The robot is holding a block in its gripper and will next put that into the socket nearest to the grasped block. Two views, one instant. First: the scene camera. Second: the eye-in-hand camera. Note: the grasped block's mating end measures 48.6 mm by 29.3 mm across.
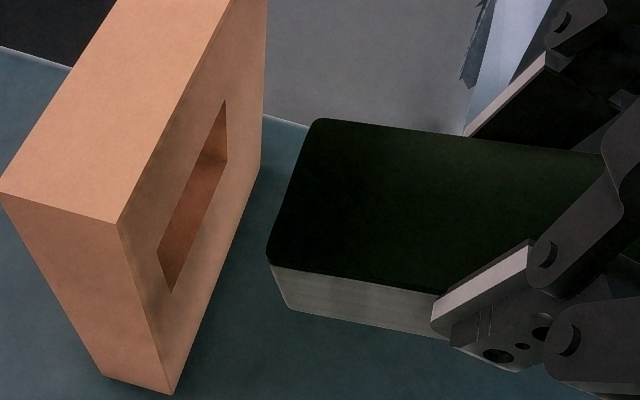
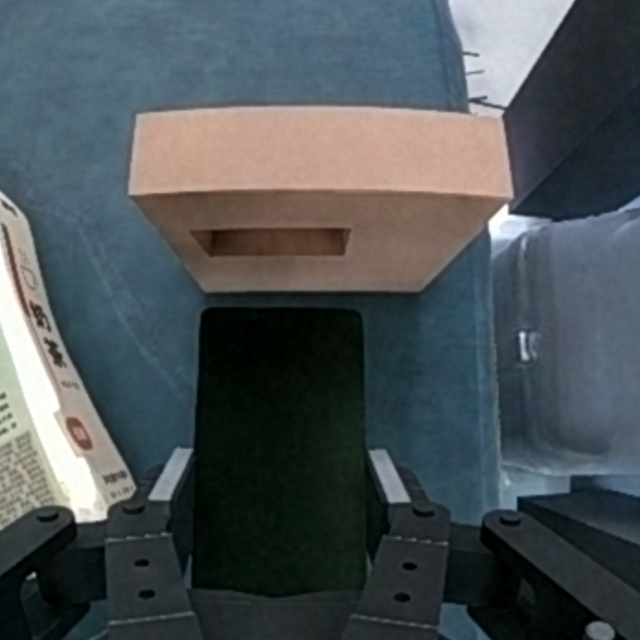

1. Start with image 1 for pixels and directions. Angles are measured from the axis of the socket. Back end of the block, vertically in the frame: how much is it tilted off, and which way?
6°, up

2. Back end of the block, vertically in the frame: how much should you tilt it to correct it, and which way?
6°, down

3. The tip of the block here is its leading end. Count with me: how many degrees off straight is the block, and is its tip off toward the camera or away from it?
10 degrees, away from the camera.

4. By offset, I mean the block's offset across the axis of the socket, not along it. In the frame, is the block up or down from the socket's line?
It's up from the line in the frame.
